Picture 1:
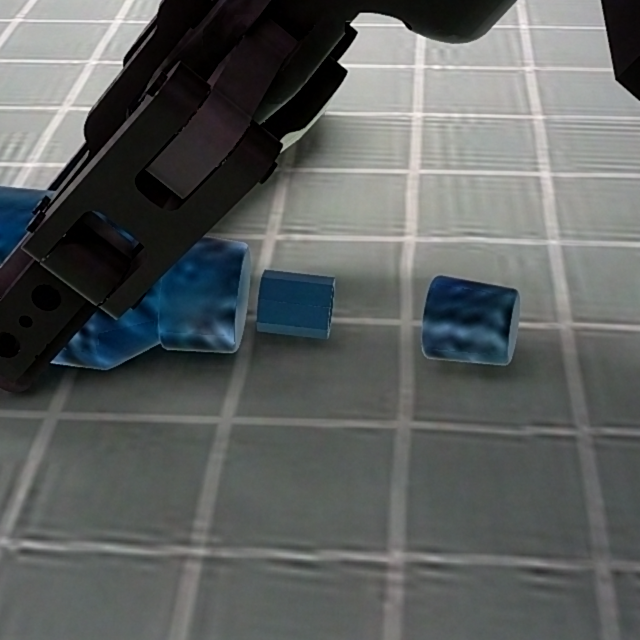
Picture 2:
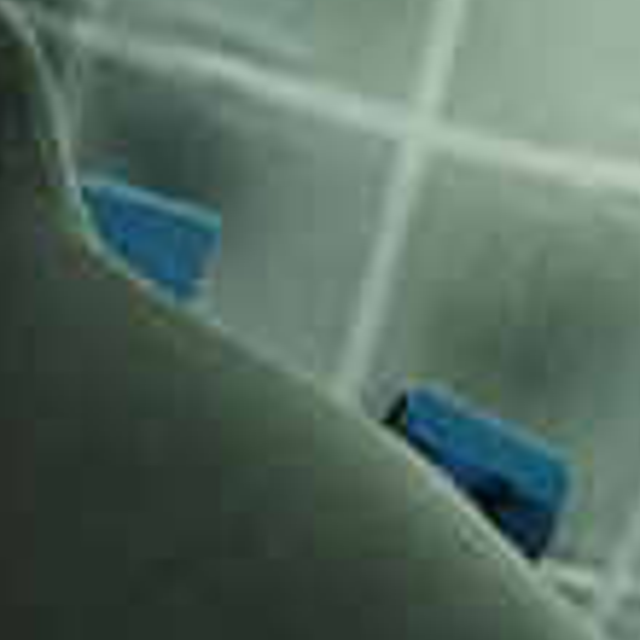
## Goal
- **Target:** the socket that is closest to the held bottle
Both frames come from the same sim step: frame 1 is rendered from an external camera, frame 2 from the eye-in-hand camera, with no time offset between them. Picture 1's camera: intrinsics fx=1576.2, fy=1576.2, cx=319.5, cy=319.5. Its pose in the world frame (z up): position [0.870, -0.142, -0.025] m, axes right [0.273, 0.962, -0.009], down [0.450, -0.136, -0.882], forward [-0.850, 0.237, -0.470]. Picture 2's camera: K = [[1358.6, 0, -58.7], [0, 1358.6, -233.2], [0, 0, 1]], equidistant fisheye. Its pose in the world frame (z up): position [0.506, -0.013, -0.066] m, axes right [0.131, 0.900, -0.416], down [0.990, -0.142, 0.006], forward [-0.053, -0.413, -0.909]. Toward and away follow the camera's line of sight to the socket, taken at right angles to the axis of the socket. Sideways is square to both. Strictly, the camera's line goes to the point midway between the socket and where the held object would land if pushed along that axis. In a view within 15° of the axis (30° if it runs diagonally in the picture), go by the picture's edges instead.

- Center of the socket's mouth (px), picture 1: (429, 316)
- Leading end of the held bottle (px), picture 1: (331, 308)
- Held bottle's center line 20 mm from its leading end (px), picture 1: (247, 298)
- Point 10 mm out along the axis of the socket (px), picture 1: (386, 310)
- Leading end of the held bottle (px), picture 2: (199, 279)
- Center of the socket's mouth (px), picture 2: (370, 459)
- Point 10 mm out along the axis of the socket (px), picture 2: (285, 416)
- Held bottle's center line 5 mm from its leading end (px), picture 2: (154, 265)
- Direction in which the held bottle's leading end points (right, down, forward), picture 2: [0.91, 0.24, -0.33]
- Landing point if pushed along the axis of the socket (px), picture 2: (408, 385)
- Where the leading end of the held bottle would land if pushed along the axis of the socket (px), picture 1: (435, 322)
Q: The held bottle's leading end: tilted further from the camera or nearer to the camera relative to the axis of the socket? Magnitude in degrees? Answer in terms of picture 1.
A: Further, 10.2 degrees
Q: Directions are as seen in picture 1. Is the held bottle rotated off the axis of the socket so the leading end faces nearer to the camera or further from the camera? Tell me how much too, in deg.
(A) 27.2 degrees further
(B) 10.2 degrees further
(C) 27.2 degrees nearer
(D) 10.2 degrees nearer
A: B
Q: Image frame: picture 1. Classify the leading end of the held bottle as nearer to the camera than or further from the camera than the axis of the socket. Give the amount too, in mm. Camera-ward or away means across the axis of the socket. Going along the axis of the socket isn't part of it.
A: Further, 8.6 mm
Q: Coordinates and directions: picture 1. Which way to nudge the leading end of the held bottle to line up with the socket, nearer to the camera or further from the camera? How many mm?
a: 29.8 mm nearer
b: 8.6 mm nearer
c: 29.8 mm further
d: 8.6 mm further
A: b
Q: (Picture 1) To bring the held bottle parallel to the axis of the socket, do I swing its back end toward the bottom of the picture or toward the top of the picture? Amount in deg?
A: Up, 1.1 degrees
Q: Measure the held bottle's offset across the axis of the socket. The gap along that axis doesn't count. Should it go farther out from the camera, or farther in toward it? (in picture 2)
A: Farther in toward the camera, 1.5 mm.
